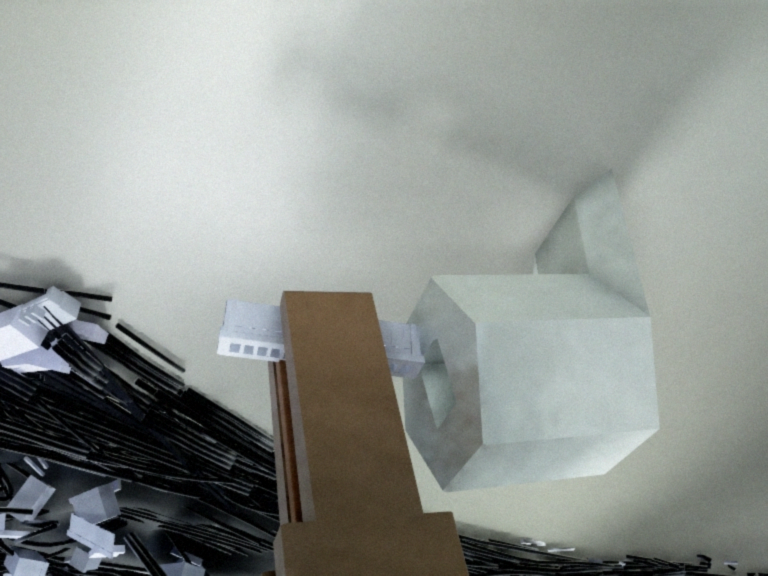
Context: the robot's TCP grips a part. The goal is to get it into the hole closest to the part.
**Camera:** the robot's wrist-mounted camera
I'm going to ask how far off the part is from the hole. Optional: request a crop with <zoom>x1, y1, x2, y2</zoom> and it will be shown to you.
<zoom>180, 200, 500, 520</zoom>
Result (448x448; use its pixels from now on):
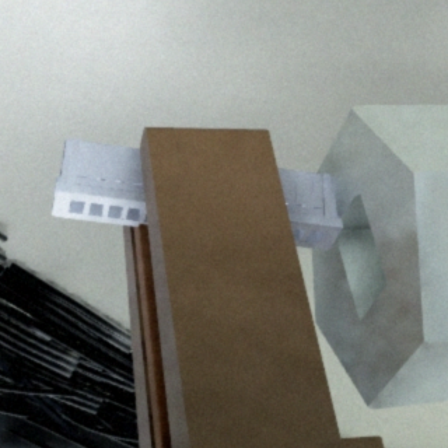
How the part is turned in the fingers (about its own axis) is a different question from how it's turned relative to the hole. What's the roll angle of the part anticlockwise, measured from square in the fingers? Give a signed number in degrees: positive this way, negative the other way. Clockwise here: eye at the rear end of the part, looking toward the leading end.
+1
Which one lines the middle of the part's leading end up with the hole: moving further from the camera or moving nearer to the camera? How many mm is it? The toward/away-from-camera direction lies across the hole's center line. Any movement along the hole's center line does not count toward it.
4.9 mm nearer
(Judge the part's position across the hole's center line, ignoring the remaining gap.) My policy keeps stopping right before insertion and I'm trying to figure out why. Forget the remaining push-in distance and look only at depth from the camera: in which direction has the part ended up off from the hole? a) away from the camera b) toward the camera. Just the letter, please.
a
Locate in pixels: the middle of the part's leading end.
[335, 211]
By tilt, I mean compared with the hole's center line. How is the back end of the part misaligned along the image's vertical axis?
Tilted up
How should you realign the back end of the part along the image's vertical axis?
Tilt it down
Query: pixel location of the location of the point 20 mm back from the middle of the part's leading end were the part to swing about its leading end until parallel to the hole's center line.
[162, 219]
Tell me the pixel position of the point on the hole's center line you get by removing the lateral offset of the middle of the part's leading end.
[355, 255]
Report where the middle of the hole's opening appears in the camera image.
[359, 255]
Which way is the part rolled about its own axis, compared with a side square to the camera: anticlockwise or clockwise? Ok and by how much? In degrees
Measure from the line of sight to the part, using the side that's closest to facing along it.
36° anticlockwise
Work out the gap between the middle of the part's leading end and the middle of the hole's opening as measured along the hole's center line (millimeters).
0.5
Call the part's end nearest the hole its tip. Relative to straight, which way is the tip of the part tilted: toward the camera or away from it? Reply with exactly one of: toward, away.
toward
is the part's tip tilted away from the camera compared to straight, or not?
no
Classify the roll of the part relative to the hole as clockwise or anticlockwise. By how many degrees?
2° anticlockwise
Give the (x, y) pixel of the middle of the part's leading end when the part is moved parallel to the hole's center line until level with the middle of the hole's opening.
[339, 211]
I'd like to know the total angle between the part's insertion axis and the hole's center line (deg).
12
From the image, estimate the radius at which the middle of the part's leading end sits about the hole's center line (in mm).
7.0
